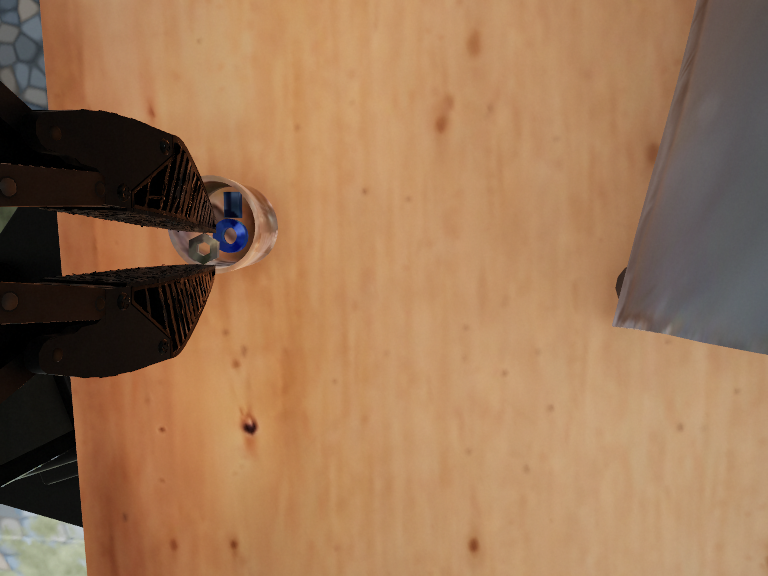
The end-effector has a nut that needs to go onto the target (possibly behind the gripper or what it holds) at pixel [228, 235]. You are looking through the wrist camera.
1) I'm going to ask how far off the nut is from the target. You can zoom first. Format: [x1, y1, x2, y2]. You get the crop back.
[160, 210, 270, 320]
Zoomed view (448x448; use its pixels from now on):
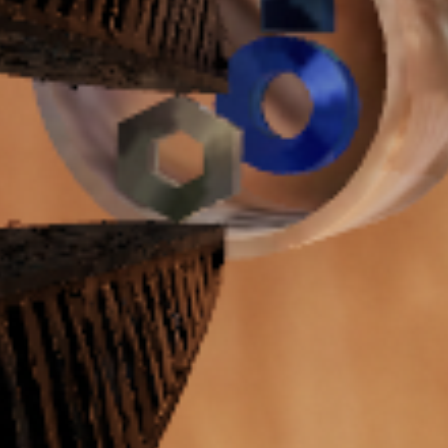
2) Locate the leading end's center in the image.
(185, 158)
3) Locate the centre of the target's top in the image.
(279, 104)
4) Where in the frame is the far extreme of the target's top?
(213, 102)
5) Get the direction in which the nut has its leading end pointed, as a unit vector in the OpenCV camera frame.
[-0.19, -0.08, 0.98]
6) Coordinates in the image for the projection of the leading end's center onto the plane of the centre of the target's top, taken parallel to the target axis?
(284, 158)
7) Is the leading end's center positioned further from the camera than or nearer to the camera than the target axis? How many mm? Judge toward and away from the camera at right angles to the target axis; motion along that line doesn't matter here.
0.7 mm nearer
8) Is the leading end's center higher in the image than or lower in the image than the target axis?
lower
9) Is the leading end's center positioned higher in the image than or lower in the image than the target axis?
lower
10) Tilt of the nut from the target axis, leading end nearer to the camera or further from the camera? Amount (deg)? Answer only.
18° further
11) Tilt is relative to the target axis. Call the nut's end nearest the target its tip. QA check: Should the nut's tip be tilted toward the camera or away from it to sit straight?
The tip should be tilted 18° toward the camera.
